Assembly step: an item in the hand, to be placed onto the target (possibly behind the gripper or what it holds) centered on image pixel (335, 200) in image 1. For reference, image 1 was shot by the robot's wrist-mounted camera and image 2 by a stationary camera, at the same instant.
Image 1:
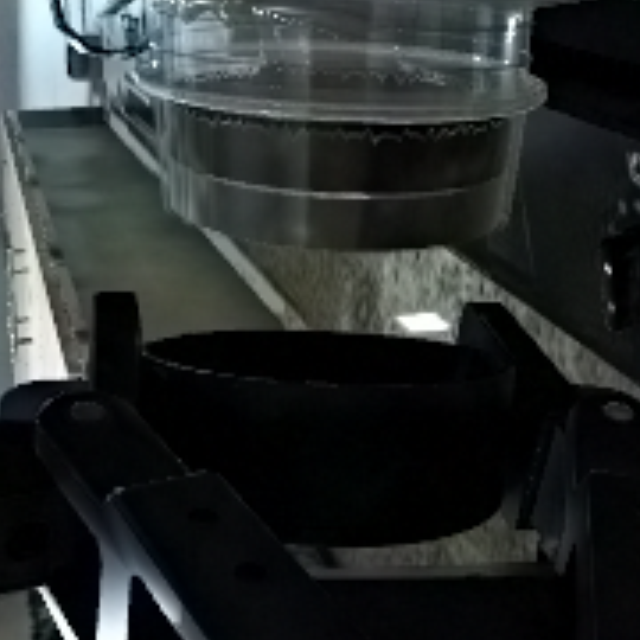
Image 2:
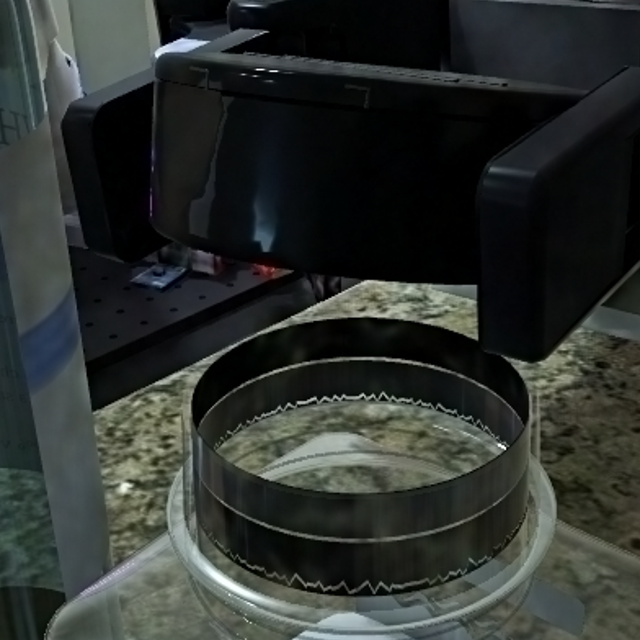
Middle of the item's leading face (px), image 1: (325, 353)
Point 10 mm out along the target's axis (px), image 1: (332, 268)
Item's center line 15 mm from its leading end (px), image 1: (319, 454)
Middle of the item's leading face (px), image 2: (362, 237)
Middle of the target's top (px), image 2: (359, 394)
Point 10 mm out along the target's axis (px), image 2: (358, 329)
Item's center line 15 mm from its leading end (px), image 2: (375, 117)
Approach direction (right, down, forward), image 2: [0.03, 0.85, 0.53]
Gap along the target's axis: 22 mm
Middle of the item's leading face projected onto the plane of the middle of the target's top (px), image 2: (363, 385)
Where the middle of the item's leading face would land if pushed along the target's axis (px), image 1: (333, 205)
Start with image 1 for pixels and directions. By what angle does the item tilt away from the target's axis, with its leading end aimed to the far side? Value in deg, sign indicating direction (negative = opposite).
15
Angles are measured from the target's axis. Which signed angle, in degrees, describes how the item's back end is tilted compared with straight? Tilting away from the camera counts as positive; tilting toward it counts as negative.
-15°
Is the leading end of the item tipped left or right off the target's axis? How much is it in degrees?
1 deg left
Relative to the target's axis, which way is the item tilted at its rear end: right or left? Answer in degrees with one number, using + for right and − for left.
1
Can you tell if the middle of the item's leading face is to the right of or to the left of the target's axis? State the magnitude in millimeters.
0 mm
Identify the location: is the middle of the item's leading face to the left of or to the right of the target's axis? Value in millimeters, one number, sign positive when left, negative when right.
0
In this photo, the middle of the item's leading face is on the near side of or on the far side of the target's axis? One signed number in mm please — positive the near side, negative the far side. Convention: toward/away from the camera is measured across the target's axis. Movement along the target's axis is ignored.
2
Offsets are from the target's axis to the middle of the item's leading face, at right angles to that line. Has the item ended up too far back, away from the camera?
No
